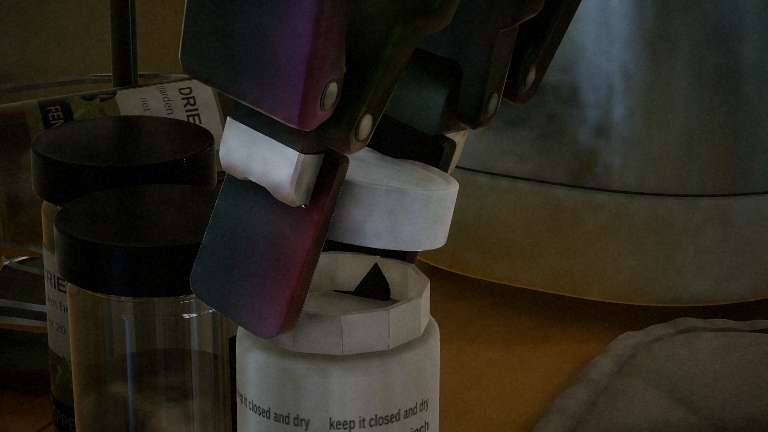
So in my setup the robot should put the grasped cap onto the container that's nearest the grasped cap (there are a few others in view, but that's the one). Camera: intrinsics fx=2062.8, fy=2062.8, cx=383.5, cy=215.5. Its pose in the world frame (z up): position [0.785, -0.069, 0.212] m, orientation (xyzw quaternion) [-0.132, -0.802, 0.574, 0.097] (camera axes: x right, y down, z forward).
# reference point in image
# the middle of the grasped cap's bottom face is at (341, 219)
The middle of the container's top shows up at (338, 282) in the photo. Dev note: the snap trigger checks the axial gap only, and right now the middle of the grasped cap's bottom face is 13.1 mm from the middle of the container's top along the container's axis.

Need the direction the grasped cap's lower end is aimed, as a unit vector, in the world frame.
[0.24, 0.05, -0.97]

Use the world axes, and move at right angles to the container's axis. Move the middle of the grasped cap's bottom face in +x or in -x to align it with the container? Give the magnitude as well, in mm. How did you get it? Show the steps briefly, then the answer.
Move right ≈ -0.7 mm, along [-0.95, 0.30, 0.00]
Move away from the camera ≈ 0.5 mm, along [-0.30, -0.95, 0.00]
x: -0.7 × -0.95 + 0.5 × -0.3 = 0.5 mm
Final answer: +x, 0.5 mm

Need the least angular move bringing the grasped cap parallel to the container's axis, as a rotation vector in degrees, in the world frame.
[-3, 14, 0]

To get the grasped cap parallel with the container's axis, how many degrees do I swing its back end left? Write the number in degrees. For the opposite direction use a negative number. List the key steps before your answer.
Lower end at (341, 219)
10 mm back along its center line: (351, 170)
If it were straight, that would be at (340, 170)
The difference has a component of 10.9 px right
At about 5.19 px/mm, that's 10.9 / 5.19 = 2.1 mm
Its back end leans asin(2.1 / 10) = 12° that way, so its lower end points left
Final answer: 12

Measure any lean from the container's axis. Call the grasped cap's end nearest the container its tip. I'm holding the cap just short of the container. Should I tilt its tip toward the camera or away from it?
Away from the camera.

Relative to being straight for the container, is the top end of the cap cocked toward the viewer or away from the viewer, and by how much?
Away from the viewer, 7°

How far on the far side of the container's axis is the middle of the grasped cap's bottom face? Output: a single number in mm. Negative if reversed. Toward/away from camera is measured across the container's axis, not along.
-0.5
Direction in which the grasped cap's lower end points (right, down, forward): [-0.21, 0.96, 0.19]
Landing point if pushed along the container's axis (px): (341, 283)
